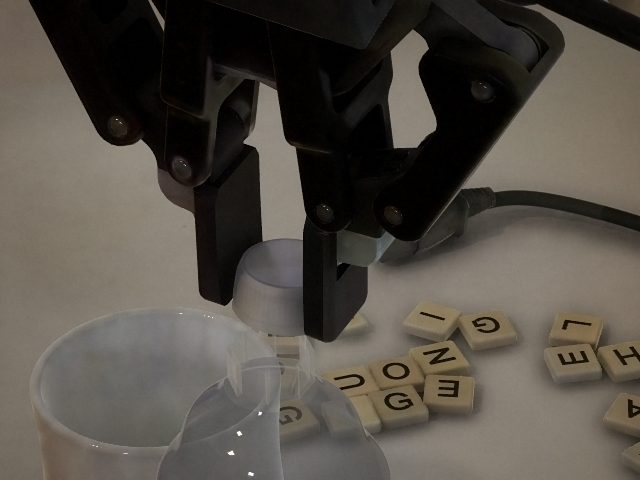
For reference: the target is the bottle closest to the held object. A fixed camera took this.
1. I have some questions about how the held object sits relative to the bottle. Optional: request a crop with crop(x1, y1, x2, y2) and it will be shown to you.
crop(190, 210, 420, 440)
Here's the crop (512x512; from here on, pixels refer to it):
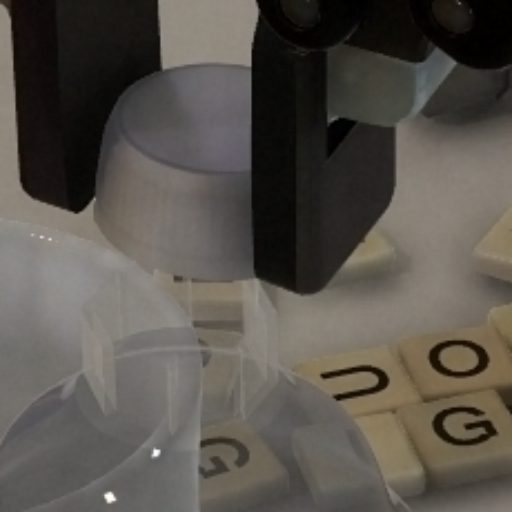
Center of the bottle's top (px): (178, 310)
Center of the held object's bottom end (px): (215, 213)
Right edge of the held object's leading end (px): (336, 216)
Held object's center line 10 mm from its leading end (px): (219, 140)
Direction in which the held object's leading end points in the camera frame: [-0.05, 0.85, 0.52]
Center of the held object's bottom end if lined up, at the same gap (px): (176, 243)
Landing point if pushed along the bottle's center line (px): (217, 280)
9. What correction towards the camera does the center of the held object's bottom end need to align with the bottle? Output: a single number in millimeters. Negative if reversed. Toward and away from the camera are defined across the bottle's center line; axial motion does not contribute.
+6
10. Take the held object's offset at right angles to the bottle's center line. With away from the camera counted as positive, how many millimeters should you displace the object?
-6 mm
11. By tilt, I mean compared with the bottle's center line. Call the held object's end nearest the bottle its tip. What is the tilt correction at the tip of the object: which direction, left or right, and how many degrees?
Right, 4°
